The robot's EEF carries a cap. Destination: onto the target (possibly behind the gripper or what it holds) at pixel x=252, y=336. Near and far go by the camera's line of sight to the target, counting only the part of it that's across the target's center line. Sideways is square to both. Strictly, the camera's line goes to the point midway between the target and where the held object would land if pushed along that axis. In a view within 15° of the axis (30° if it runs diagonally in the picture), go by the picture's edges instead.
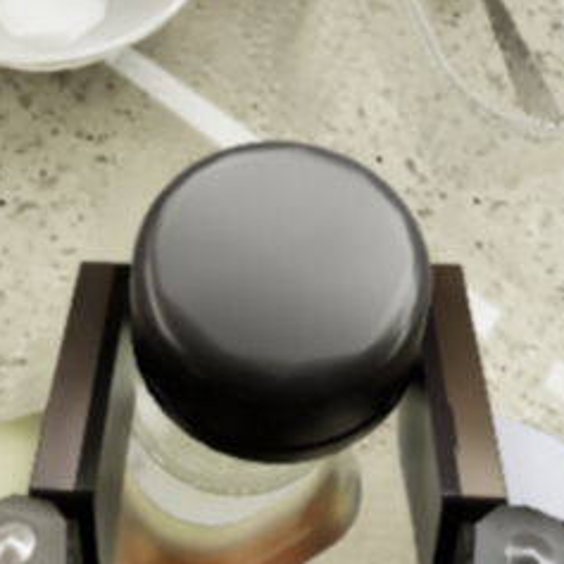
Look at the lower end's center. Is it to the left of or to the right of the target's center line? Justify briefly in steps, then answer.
Lower end at [275, 316], target at [252, 336]
Gap along the axis ≈ 10.0 mm
Pushed straight on, it lands at [266, 337]
Its miss has a component of 13.7 px right
Scale that way ≈ 6.9 px/mm
Offset = 13.7 / 6.9 = 2.0 mm
So: right
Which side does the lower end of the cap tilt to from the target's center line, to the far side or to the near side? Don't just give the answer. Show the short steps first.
If it were straight, the cap would be seen about 18° from end-on
It's seen about 30° from end-on
Its tail end leans 30 - 18 = 12° to the far side, so its lower end points to the near side
So: near side
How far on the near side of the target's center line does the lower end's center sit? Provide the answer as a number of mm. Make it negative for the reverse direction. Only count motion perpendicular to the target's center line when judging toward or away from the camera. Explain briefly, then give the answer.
Lower end at [275, 316], target at [252, 336]
Gap along the axis ≈ 10.0 mm
Pushed straight on, it lands at [266, 337]
Its miss has a component of 5.9 px to the far side
Scale that way ≈ 6.81 px/mm
Offset = 5.9 / 6.81 = 0.9 mm
So: -0.9
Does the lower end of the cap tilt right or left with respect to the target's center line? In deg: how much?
9 degrees right
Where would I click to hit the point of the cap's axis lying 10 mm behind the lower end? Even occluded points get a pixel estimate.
[279, 276]
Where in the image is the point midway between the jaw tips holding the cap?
[275, 303]
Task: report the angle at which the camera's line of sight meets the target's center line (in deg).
17
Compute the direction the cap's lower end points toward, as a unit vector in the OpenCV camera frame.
[-0.06, 0.70, 0.71]
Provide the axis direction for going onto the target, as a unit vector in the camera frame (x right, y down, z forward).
[-0.15, 0.51, 0.85]
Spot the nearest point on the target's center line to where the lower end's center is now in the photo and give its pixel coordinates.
[260, 316]
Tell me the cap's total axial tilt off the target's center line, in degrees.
14
